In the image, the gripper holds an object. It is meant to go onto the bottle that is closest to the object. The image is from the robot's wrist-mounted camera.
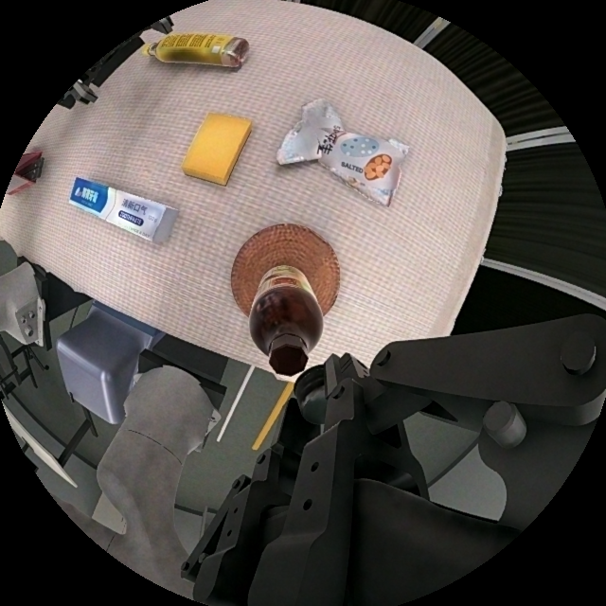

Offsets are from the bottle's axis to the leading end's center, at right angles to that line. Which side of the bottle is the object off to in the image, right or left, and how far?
Right, 15.2 mm

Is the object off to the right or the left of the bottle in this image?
The right

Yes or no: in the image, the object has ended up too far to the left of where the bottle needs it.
No

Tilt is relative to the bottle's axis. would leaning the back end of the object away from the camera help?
no

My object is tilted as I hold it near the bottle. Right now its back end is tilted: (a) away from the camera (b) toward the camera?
a

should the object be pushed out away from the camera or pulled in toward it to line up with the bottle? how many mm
pulled in toward the camera, 9.1 mm

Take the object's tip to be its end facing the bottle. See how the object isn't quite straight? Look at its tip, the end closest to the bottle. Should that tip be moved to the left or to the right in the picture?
Right

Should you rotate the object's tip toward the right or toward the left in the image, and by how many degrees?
Toward the right, 7°

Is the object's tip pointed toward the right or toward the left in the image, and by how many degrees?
Toward the left, 7°
